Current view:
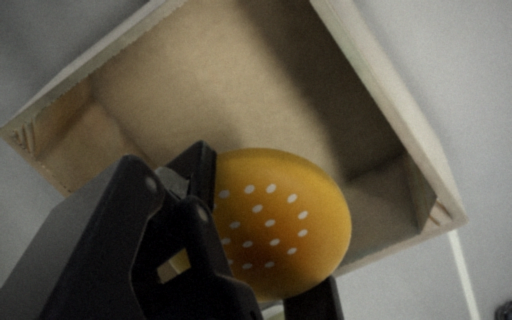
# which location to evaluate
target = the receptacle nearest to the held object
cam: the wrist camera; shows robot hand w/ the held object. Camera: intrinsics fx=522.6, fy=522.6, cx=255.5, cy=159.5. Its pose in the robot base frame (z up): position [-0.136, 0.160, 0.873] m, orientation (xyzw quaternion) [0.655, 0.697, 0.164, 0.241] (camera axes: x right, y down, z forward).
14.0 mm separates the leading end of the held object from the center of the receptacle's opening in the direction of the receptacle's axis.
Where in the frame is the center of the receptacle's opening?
(230, 177)

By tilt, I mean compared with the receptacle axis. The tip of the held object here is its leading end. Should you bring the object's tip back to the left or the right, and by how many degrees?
The right, 7.0°

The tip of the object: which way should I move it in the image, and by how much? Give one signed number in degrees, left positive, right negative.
-7.0°

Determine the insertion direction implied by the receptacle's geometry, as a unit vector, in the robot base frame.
[0.00, 0.00, -1.00]

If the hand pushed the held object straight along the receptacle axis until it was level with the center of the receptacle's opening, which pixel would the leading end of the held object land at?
(259, 199)

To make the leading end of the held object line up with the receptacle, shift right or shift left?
left

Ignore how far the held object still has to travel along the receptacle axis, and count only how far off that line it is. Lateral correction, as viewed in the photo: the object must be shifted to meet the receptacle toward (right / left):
Left

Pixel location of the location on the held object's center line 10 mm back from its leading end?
(255, 240)

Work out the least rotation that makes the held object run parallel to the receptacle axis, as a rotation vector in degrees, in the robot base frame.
[7, -1, 0]

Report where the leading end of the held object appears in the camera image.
(255, 222)

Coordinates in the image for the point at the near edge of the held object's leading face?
(275, 146)

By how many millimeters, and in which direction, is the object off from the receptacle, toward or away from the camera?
7 mm away from the camera

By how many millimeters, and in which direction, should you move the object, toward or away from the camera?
7 mm toward the camera

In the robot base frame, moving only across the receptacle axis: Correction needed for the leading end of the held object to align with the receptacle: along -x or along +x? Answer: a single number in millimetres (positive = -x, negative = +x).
9

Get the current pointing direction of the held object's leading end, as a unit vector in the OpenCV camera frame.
[0.00, -0.56, 0.83]
